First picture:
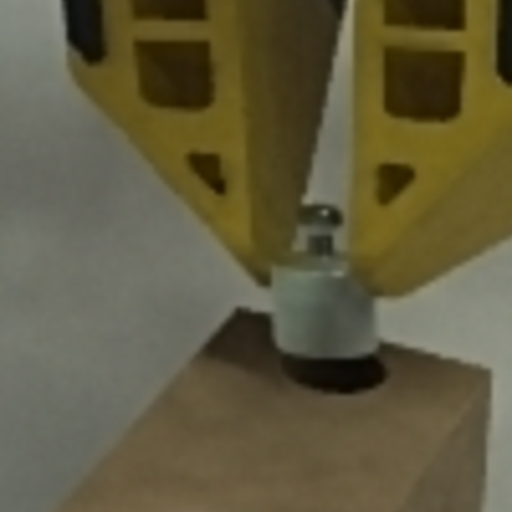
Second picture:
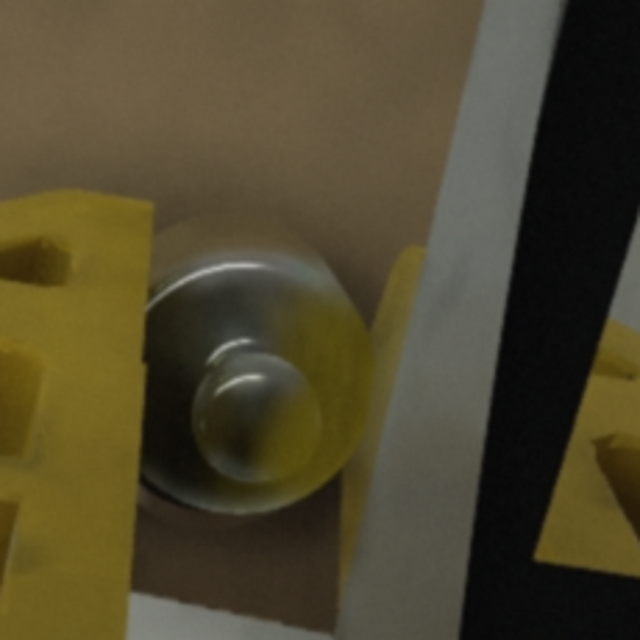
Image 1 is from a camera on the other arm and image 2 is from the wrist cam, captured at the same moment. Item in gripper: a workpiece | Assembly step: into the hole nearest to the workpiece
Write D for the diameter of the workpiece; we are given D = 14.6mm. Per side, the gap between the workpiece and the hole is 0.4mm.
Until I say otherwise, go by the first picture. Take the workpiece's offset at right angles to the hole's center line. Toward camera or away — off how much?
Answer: 4 mm toward the camera.
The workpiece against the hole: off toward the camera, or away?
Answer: toward the camera
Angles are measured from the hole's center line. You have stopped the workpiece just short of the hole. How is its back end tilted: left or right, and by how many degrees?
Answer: Left, 3°
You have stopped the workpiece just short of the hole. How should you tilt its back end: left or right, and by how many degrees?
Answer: Right, 3°
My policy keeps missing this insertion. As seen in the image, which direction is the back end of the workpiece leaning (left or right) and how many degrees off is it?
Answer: Left, 3 degrees
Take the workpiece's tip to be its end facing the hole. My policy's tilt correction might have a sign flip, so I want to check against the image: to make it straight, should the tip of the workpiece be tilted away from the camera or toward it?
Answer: The tip should be tilted away from the camera.
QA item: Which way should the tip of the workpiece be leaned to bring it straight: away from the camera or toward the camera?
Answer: The tip should be leaned 14° away from the camera.
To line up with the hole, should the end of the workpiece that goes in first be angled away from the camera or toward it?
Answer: away
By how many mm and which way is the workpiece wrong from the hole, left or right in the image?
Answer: 1 mm left
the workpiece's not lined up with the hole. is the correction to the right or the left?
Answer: to the right
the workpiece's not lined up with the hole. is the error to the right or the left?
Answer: to the left
